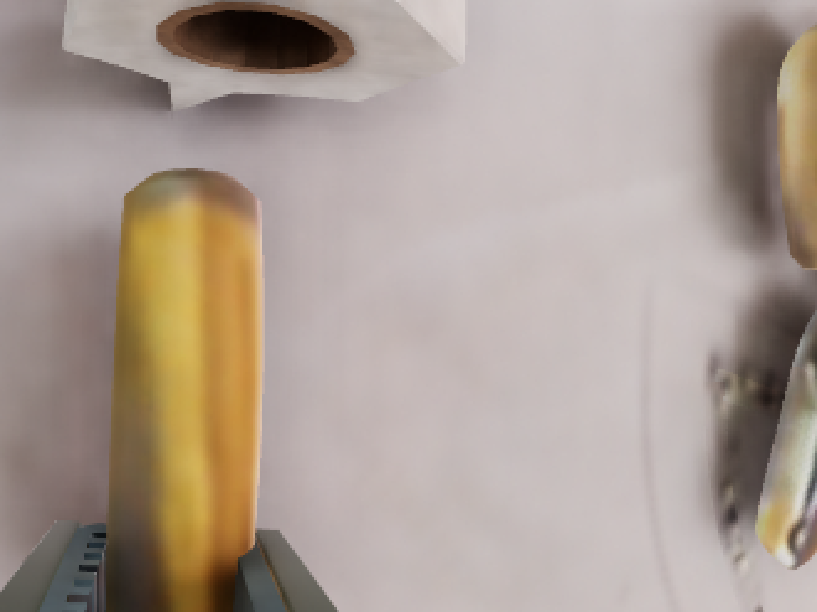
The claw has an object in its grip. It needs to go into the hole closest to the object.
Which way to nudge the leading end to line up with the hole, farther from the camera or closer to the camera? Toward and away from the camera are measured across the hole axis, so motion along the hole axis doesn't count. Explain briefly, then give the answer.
Leading end at x=195, y=180, hole at x=255, y=42
Gap along the axis ≈ 16.1 mm
Pushed straight in, it lands at x=205, y=59
Its miss has a component of 20.7 px farther from the camera
Scale that way ≈ 3.01 px/mm
Offset = 20.7 / 3.01 = 6.9 mm
=> Closer
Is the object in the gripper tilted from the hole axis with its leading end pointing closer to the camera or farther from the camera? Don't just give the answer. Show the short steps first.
If it were straight, the object would be seen about 80° from end-on
It's seen about 73° from end-on
Its tail end leans 80 - 73 = 7° closer to the camera, so its leading end points farther from the camera
=> Farther
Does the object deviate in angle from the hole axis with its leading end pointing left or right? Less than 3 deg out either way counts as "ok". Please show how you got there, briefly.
Leading end at x=195, y=180
30 mm back along its center line: x=177, y=427
If it were straight, that would be at x=176, y=423
The difference has a component of 1.8 px right
At about 8.32 px/mm, that's 1.8 / 8.32 = 0.2 mm
Its tail end leans asin(0.2 / 30) = 0° that way
=> ok
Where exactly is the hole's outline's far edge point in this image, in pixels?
x=250, y=68
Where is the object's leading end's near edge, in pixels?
x=194, y=163
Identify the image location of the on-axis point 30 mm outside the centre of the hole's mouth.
x=235, y=297
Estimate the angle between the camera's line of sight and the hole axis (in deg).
67 deg
